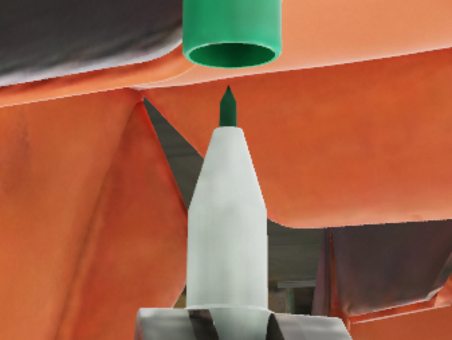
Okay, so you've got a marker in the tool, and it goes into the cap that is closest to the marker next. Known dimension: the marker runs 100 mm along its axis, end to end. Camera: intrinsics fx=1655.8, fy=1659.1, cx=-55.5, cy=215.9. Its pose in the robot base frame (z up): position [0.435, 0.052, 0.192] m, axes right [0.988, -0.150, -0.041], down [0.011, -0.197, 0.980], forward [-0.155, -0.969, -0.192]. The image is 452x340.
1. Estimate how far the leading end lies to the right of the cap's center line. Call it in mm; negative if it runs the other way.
-0.4
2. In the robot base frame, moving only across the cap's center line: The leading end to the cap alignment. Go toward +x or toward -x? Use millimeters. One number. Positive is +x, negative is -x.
0.4
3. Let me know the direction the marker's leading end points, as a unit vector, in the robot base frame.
[0.00, 0.01, -1.00]
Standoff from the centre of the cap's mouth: 3.8 mm
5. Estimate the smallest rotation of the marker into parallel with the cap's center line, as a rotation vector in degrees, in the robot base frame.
[-1, 0, 0]
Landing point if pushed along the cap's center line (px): [228, 50]
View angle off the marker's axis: 75°
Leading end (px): [228, 84]
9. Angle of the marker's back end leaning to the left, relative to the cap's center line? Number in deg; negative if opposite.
0
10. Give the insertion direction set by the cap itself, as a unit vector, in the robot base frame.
[0.00, 0.00, -1.00]
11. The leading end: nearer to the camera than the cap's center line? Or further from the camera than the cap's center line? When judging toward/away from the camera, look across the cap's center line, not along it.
Nearer
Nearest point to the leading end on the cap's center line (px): [231, 89]
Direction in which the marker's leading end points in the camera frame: [0.04, -0.98, 0.18]
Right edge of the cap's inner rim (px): [275, 55]
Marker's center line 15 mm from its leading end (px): [227, 220]
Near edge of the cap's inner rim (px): [232, 42]
